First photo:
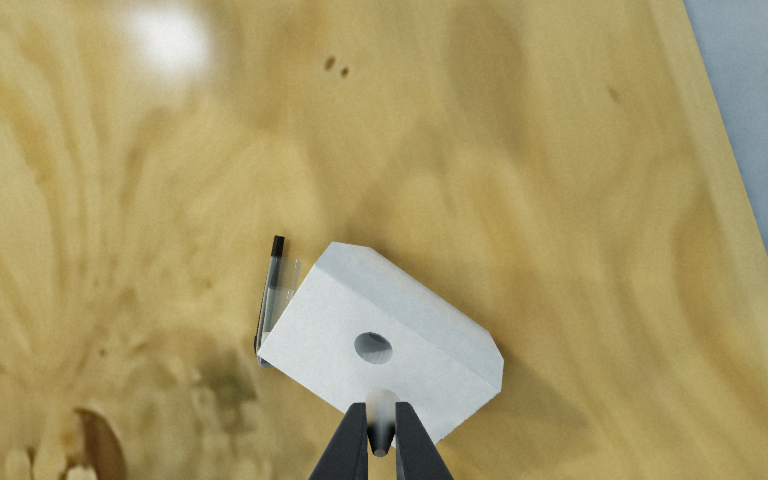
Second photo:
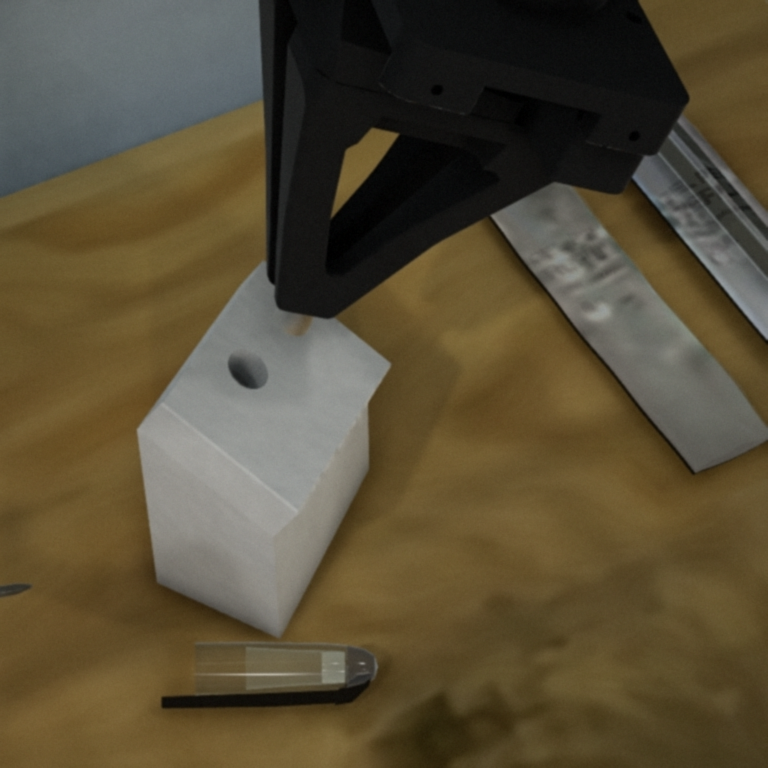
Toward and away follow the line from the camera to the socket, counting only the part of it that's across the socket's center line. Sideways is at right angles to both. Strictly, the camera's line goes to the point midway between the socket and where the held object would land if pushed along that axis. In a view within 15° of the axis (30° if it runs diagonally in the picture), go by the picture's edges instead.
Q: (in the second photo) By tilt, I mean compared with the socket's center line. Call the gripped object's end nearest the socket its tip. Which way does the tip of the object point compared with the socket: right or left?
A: Right
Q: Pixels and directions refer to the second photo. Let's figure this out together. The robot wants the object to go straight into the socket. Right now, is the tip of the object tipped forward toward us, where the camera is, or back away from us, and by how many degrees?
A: Forward toward us, 9 degrees.
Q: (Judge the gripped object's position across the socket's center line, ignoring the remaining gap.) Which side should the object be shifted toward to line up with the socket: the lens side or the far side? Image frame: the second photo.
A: the lens side
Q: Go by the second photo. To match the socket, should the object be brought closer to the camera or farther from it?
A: Closer
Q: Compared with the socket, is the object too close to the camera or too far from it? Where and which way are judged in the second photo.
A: Too far
